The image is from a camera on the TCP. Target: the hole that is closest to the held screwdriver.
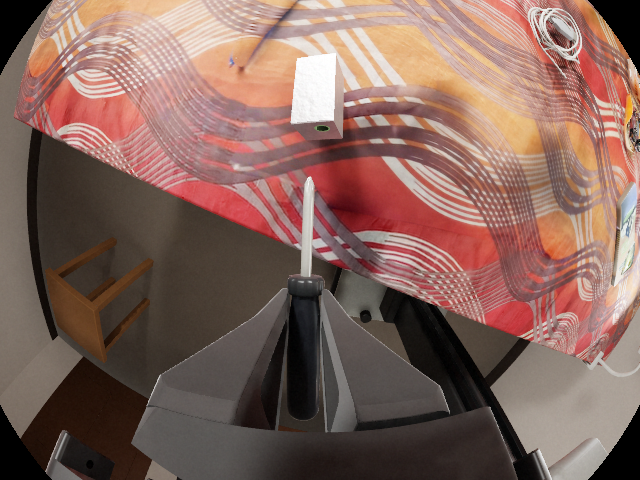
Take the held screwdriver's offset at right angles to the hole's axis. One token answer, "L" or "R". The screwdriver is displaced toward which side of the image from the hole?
L
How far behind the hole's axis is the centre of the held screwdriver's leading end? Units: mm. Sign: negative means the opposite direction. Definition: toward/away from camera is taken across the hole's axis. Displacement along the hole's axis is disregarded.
3.5
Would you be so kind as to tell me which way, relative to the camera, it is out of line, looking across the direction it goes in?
Away from the camera
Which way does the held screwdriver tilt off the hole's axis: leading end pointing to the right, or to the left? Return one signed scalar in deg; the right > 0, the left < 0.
0
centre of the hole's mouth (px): [322, 128]
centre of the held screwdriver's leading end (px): [309, 176]
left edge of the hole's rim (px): [315, 128]
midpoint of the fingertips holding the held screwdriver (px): [305, 299]
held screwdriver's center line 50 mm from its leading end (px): [305, 287]
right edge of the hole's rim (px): [328, 128]
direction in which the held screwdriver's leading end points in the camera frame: [0.04, -1.00, -0.04]
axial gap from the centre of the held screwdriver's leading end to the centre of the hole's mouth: 22.7 mm
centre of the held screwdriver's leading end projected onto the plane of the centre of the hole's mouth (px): [312, 130]
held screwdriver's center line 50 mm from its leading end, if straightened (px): [305, 287]
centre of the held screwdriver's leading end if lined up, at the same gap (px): [319, 175]
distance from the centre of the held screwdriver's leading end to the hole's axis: 5.7 mm
